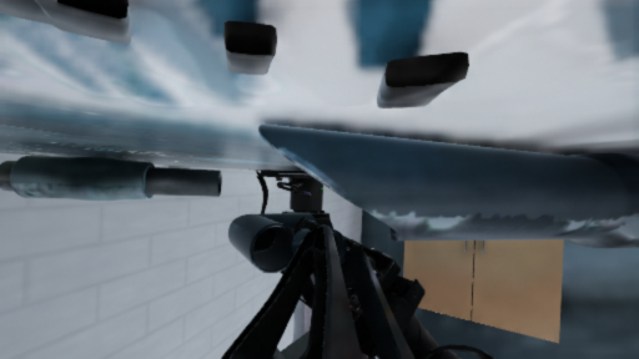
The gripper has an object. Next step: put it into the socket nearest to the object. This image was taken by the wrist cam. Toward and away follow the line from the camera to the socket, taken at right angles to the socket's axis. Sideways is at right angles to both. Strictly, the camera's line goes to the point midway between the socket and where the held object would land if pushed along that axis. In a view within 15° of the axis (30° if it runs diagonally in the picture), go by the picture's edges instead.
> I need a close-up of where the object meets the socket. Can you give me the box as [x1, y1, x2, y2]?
[240, 200, 370, 330]
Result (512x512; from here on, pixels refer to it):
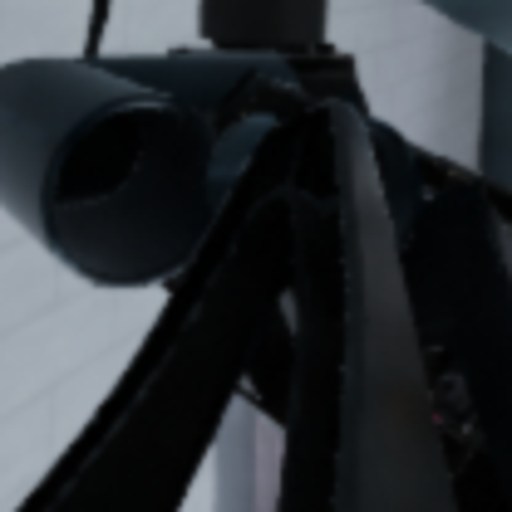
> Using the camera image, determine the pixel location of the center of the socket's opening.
(139,192)
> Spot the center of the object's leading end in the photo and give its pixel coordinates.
(259,181)
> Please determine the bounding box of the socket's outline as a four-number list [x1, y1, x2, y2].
[55, 108, 216, 278]
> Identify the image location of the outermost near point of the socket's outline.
(67,155)
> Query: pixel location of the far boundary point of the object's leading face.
(305,207)
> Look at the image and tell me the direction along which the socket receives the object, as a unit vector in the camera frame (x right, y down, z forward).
[-0.51, -0.01, 0.86]
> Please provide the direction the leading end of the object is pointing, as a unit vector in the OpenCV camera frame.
[-0.62, 0.14, 0.77]
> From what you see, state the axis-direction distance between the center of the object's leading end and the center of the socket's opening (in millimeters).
3.9 mm
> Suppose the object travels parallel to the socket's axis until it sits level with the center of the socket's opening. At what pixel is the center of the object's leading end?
(246,175)
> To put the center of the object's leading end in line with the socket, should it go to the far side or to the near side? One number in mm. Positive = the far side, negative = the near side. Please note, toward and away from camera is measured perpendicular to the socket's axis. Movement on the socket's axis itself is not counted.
-14.3
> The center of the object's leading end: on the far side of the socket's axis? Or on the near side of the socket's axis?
Far side
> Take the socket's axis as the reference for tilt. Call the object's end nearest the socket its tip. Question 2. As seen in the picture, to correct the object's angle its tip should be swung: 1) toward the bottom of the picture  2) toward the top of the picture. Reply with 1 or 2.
2
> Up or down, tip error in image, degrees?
Down 12°
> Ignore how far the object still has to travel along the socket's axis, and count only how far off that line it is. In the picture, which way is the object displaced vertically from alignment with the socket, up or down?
Up
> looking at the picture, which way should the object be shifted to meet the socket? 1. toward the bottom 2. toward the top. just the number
1
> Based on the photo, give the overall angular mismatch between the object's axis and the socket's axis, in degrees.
12°
